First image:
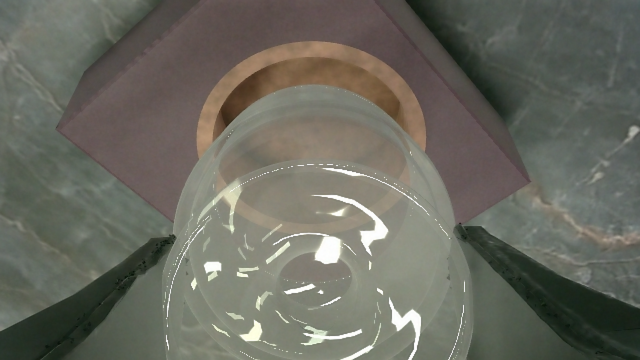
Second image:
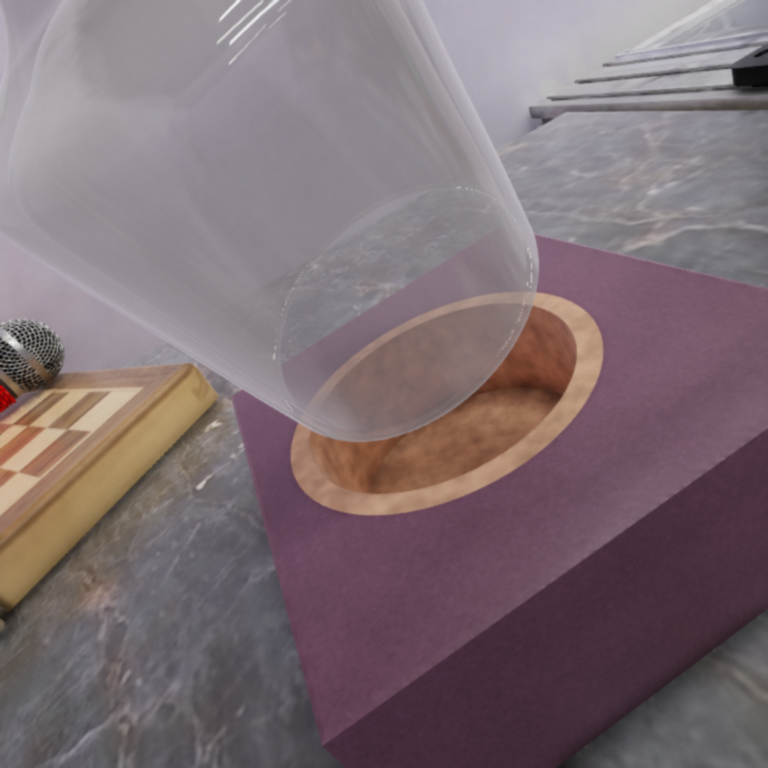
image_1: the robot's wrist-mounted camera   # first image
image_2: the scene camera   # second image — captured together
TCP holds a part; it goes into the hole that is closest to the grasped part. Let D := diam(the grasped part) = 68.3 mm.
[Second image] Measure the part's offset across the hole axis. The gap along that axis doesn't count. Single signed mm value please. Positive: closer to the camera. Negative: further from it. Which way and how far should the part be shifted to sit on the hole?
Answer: 1

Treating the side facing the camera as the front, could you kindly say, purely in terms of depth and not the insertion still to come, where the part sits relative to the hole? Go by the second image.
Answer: Behind it

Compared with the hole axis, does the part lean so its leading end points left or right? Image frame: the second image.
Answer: right

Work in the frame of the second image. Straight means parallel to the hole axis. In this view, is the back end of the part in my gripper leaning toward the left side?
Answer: Yes

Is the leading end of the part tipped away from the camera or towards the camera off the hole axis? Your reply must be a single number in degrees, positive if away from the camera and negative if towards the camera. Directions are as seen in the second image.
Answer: +21.9
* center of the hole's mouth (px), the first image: x=311, y=146
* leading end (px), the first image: x=313, y=188
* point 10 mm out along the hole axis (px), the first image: x=312, y=162
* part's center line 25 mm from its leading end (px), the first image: x=314, y=206
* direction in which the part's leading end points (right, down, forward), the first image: [-0.01, -0.19, 0.98]
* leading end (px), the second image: x=391, y=302
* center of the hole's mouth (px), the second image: x=433, y=384
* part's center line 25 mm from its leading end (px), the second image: x=327, y=232
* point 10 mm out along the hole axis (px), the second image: x=416, y=353
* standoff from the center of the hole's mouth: 24 mm
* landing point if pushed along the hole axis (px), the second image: x=433, y=383
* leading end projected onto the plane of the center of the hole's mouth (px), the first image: x=312, y=148

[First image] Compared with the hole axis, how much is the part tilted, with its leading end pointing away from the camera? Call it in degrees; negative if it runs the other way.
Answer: +24.3
